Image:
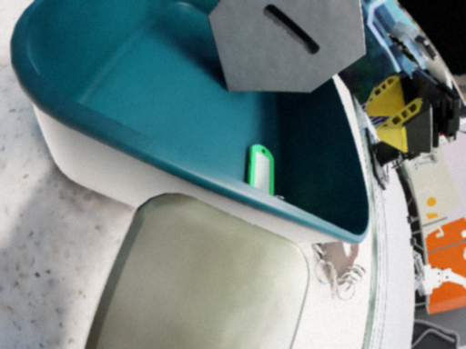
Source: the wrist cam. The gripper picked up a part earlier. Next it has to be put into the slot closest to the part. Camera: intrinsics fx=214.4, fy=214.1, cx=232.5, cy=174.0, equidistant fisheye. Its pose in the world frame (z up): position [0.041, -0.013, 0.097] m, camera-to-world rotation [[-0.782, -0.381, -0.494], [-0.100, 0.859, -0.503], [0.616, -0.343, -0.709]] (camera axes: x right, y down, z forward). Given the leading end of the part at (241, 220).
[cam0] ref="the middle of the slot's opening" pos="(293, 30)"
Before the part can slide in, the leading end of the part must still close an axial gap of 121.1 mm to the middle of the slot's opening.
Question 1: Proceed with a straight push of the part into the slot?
No. Swing the part's back end 10° right and 3° away from the camera, pivoting on its leading end. Roll it 12° clockwise, as seen from its back end. Shift the part 22.4 mm right and 7.9 mm away from the camera. Then slide it straight in.

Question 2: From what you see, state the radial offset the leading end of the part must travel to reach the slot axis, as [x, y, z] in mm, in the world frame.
[-19.9, 0.0, 13.0]

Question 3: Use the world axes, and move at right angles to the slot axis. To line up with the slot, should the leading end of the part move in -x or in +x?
-x
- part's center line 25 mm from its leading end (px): (206, 326)
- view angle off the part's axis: 71°
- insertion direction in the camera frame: [0.10, -0.86, 0.50]
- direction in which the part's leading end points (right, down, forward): [0.29, -0.82, 0.49]
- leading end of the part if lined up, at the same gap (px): (334, 228)
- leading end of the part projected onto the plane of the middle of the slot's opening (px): (255, 23)
